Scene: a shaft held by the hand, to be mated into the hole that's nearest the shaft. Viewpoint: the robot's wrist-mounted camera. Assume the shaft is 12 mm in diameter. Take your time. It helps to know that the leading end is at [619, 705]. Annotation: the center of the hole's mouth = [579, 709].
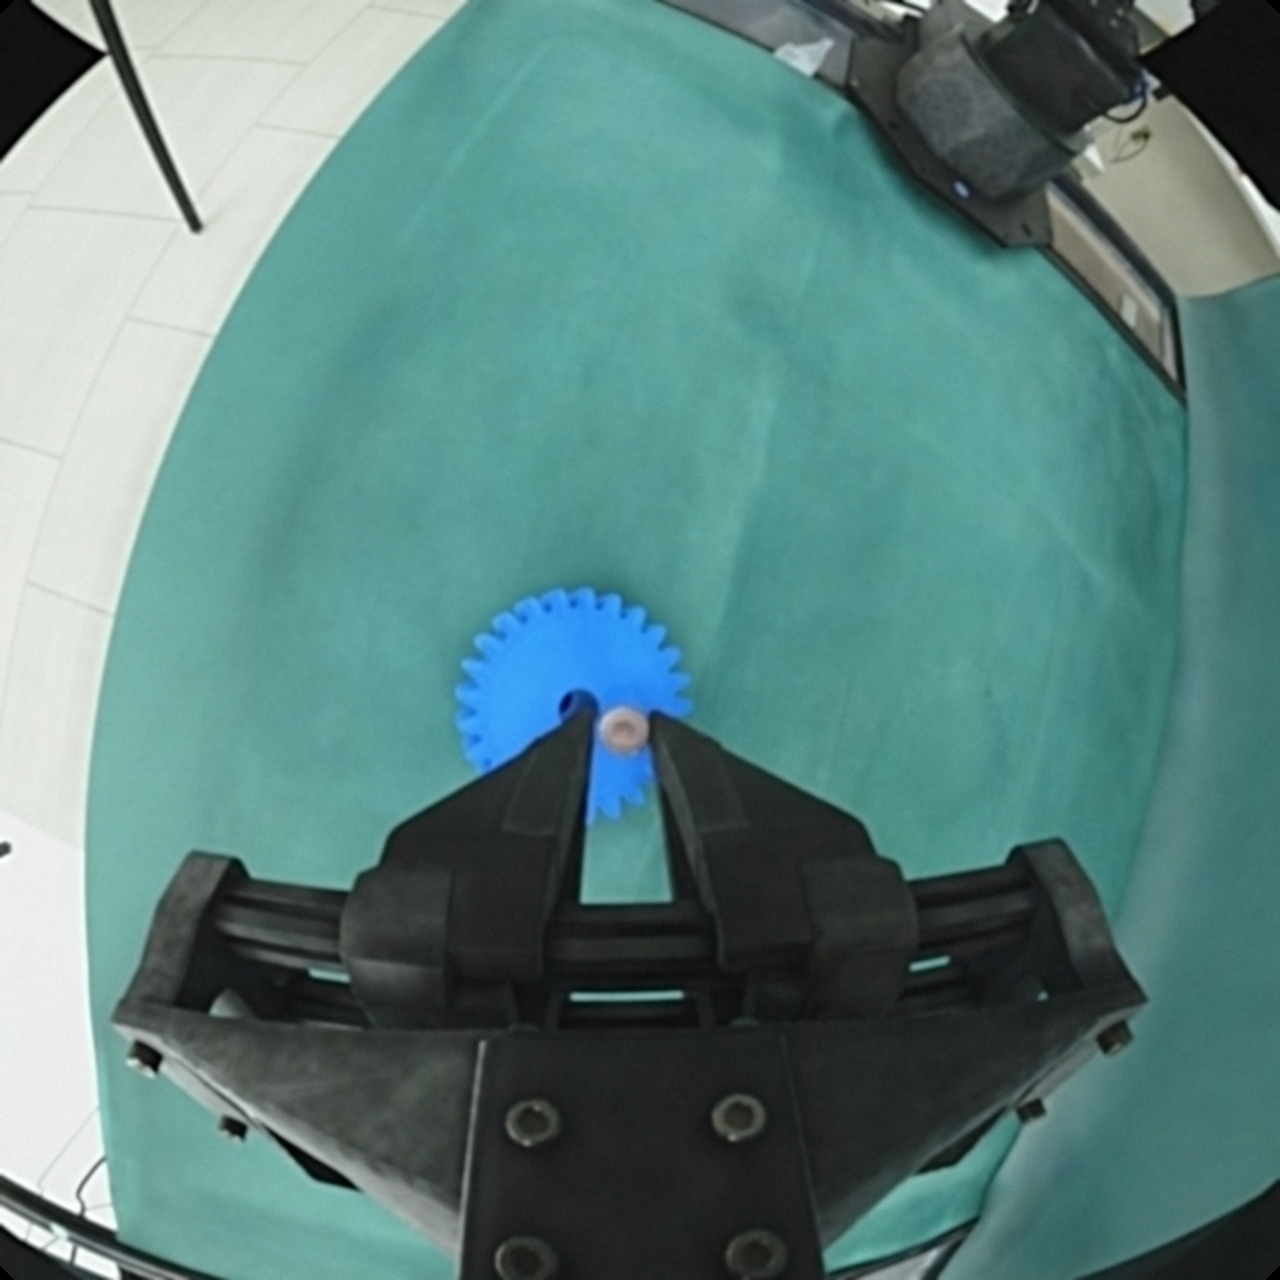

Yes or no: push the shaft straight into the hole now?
No. Swing the shaft's back end 15° right, pivoting on its leading end. Shift the shaft 8.9 mm left and 2.8 mm toward the bottom of the picture. Then slide it straight in.
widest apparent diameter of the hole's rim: 41 px
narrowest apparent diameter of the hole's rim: 39 px
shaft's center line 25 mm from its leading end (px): [621, 716]
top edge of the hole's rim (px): [579, 689]
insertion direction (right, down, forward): [-0.31, 0.00, 0.95]
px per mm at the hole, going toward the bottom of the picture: 3.0
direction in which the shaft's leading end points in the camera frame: [-0.06, -0.02, 1.00]
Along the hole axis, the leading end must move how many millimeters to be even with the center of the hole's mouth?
Hard to tell from nearly end-on: probably 11 to 32 mm. A look from the side would settle it.
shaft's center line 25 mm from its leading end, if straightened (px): [644, 714]
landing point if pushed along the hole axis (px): [605, 700]
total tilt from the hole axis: 15°
